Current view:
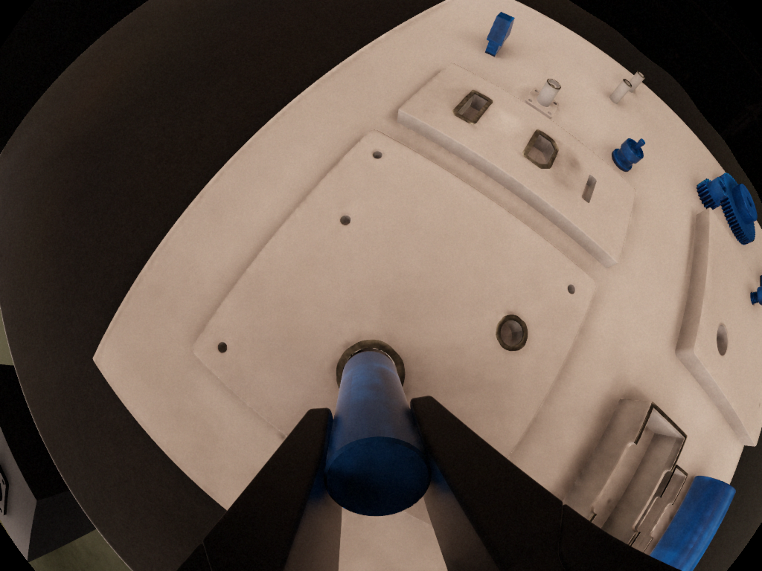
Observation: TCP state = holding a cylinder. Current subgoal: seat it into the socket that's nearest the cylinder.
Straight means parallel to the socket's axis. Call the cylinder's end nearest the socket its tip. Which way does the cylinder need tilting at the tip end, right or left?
Right
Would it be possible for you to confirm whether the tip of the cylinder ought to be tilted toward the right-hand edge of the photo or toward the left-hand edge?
It ought to be tilted toward the right-hand edge.
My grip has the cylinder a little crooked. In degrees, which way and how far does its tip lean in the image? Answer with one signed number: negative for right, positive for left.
2°
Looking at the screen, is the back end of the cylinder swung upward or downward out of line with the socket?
downward
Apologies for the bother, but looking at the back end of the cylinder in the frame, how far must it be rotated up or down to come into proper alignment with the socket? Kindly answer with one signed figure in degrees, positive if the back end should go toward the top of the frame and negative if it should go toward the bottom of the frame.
+15°
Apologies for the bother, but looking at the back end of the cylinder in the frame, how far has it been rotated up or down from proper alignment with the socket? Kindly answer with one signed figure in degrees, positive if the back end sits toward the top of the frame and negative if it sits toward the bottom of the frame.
-15°
